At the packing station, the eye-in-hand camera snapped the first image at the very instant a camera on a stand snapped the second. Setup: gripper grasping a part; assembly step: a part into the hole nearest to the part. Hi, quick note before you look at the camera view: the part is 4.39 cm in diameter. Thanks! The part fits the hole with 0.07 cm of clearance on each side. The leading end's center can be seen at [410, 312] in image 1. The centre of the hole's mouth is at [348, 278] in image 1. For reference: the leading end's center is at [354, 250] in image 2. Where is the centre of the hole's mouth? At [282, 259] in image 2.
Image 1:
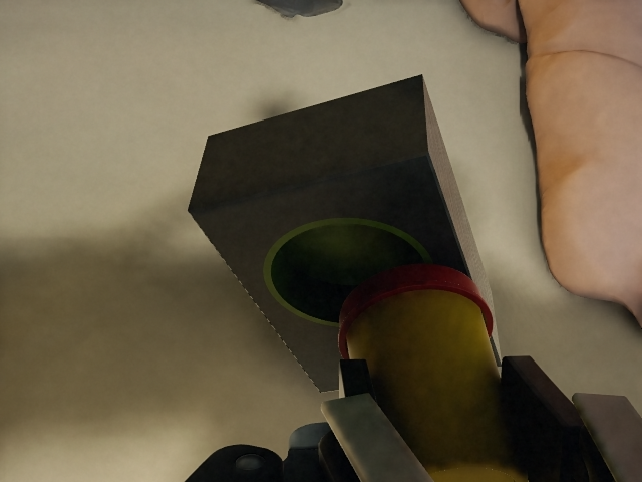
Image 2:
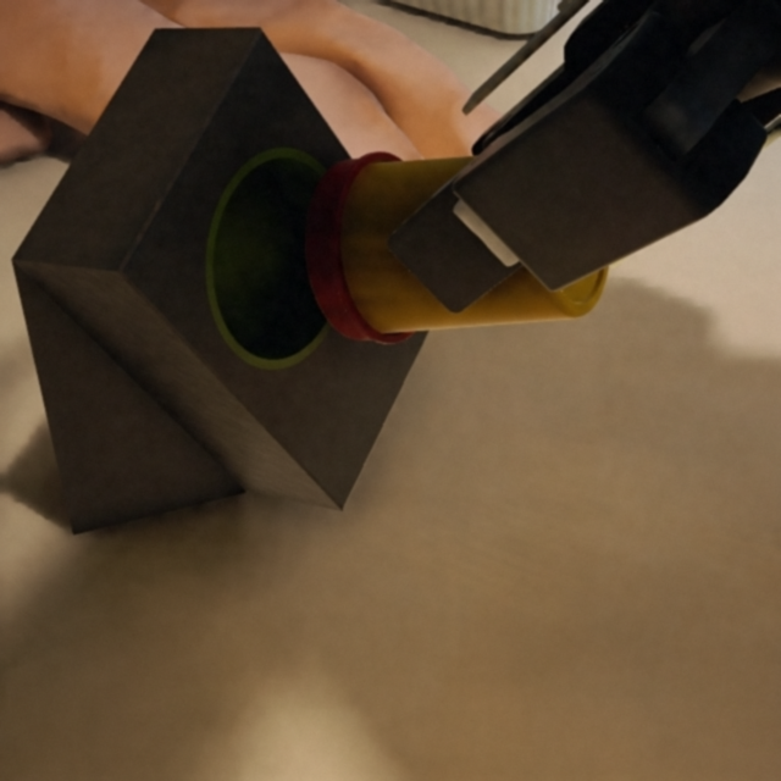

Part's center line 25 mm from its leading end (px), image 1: [426, 384]
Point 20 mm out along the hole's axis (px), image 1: [346, 335]
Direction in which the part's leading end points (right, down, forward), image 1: [-0.08, -0.68, 0.73]
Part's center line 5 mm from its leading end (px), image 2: [373, 249]
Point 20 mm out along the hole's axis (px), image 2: [352, 266]
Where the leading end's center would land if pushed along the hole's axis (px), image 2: [338, 248]
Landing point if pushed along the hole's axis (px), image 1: [409, 299]
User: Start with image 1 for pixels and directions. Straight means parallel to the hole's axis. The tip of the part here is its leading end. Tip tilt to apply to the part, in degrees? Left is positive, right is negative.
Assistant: -8.1°
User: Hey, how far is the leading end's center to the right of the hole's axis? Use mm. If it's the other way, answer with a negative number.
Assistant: +17.9
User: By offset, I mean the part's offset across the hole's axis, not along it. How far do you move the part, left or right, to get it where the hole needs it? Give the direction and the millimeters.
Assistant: 17.9 mm left
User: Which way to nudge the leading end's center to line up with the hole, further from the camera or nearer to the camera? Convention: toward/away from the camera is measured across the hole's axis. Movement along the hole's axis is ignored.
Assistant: Nearer
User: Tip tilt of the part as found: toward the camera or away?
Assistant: As found, the tip is tilted 3.8° away from the camera.
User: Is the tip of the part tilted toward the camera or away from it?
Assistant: away
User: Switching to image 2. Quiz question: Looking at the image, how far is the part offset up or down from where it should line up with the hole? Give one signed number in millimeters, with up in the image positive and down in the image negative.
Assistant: +3.7 mm
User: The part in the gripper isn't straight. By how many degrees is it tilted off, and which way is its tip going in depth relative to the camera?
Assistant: 4.0°, tip toward the camera
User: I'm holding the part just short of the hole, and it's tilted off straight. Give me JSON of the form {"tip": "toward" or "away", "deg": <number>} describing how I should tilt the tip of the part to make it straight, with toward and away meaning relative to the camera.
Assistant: {"tip": "away", "deg": 4.0}
